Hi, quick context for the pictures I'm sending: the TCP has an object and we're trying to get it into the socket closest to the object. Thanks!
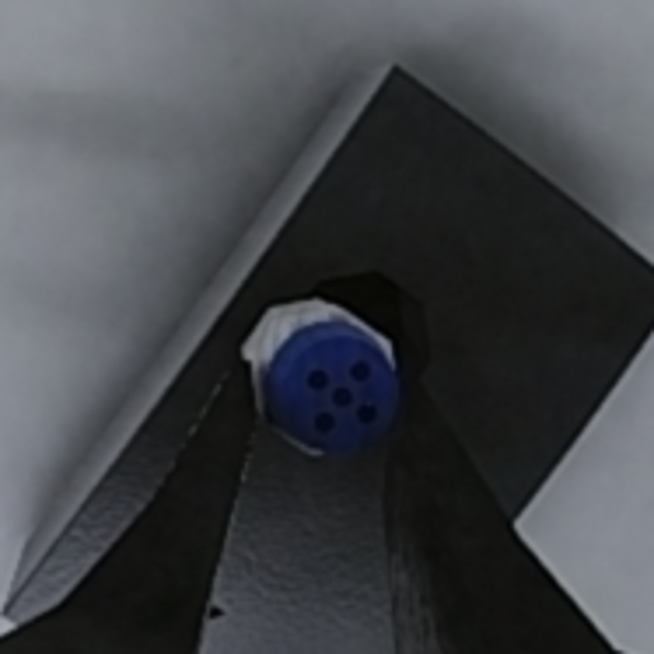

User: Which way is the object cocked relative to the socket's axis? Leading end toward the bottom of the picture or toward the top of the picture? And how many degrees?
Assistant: Down, 7°
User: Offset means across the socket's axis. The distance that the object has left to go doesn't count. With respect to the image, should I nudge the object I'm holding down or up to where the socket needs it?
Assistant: up
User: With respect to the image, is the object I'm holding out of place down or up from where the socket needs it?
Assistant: down
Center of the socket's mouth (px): (358, 346)
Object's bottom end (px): (302, 359)
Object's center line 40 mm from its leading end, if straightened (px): (334, 422)
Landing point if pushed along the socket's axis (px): (301, 357)
